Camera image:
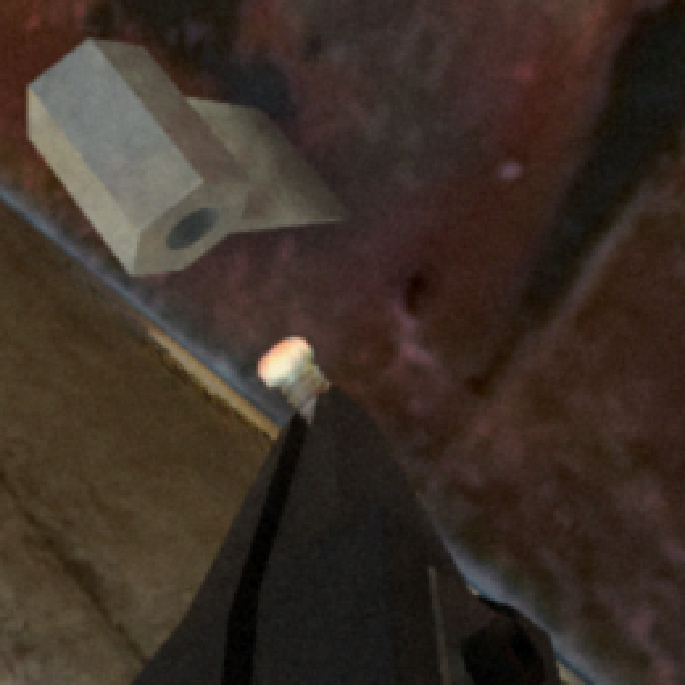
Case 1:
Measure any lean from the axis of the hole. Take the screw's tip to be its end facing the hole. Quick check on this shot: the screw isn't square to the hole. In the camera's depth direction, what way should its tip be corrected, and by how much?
Away from the camera, 7°
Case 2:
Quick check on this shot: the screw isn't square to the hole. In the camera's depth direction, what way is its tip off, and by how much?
Toward the camera, 7°
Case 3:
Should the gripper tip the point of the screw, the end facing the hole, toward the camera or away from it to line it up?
Away from it
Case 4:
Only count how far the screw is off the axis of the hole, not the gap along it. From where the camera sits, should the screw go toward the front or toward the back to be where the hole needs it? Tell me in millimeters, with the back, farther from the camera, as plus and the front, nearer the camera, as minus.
-3 mm
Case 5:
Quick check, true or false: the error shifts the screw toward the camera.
False
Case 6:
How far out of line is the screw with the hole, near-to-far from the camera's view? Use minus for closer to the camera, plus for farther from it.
+3 mm
